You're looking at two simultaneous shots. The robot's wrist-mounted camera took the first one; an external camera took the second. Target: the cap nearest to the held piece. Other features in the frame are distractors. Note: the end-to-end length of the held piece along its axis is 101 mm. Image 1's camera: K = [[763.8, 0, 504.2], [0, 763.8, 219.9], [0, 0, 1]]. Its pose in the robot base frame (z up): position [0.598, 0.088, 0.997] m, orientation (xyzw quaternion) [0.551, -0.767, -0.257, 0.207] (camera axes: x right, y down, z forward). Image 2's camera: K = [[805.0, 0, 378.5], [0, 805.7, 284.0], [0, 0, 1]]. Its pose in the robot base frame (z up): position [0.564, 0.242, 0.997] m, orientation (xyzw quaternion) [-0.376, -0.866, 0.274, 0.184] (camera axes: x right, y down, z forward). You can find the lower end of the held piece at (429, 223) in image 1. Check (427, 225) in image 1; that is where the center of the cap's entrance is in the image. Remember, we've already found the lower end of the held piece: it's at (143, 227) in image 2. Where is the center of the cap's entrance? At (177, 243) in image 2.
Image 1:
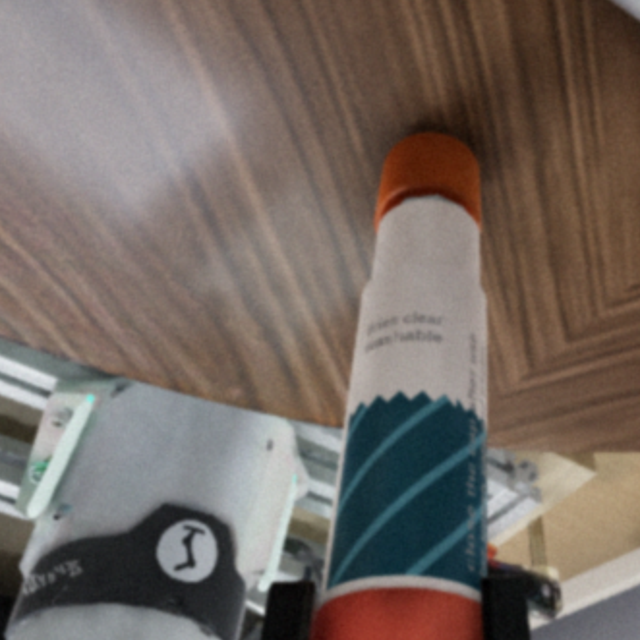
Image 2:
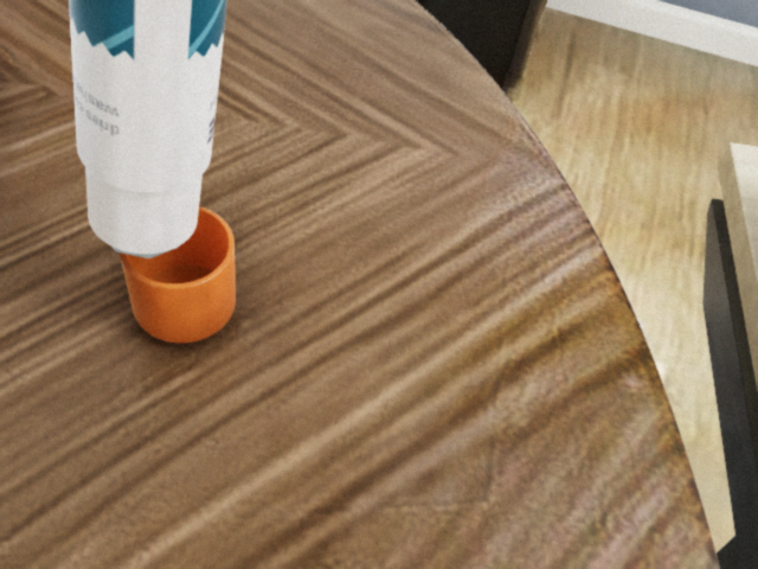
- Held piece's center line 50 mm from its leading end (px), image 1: (416, 415)
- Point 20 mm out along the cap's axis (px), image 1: (423, 280)
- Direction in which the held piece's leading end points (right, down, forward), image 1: [-0.02, -0.72, 0.69]
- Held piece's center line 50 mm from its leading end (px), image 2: (148, 33)
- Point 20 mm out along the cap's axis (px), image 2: (169, 183)
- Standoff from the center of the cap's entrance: 8 mm
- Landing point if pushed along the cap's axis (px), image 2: (147, 249)
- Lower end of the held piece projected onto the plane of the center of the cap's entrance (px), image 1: (431, 203)

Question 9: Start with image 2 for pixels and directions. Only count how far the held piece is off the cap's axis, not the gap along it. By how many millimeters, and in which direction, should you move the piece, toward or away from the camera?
1 mm away from the camera

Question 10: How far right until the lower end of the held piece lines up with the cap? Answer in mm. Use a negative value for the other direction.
7

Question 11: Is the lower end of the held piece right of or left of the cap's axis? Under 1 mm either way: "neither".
Left

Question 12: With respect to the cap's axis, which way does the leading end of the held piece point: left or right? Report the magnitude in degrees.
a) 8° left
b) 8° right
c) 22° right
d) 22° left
a

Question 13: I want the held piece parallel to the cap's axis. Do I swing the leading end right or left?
Right

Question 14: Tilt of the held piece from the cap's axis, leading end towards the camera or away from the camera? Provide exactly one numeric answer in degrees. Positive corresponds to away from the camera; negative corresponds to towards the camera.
-1

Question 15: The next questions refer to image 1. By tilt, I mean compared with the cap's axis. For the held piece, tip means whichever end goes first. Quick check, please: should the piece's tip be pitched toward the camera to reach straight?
No
